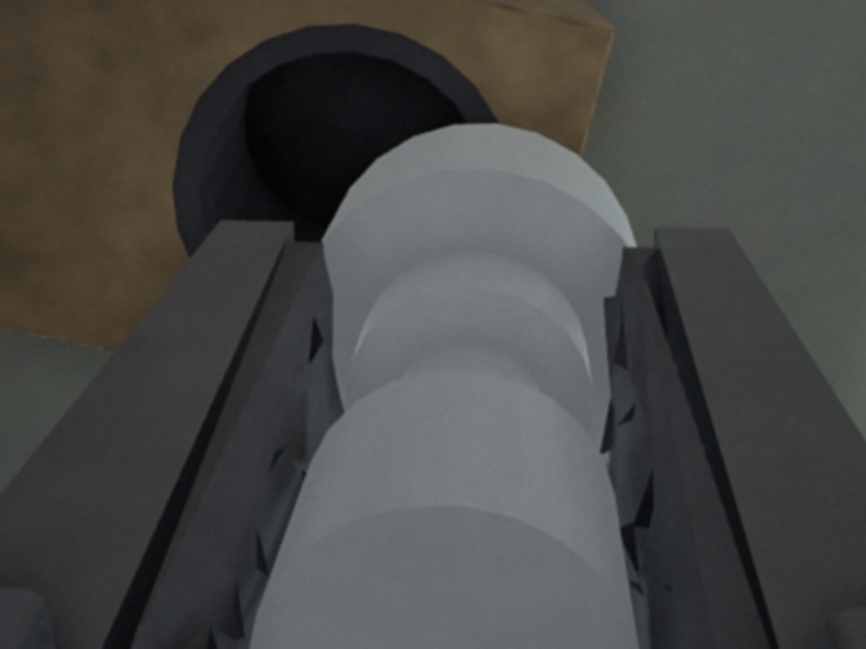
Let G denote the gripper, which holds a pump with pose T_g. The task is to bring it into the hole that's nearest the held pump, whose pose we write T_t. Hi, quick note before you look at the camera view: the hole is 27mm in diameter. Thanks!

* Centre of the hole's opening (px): (343, 196)

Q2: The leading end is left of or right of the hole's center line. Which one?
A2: Right

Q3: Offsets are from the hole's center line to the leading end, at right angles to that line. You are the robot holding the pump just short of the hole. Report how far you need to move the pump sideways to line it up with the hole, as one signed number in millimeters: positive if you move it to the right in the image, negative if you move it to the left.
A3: -11.9 mm
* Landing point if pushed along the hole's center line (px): (470, 209)
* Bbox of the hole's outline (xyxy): [199, 51, 486, 330]

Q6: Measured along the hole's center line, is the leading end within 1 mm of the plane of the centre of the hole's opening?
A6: No

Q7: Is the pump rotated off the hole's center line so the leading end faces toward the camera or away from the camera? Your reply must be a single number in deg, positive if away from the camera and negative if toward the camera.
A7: -1

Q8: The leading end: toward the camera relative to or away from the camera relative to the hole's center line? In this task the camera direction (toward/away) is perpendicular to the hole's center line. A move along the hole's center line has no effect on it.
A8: Away
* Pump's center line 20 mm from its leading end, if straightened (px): (496, 383)
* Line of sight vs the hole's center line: 17°
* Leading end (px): (480, 275)

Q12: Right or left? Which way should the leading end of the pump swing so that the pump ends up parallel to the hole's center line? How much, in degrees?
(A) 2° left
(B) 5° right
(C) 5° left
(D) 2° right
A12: C

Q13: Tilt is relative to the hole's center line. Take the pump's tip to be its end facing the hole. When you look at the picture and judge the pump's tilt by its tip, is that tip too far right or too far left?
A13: The tip is too far right.

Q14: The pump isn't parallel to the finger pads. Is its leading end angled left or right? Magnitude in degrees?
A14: Right, 1°
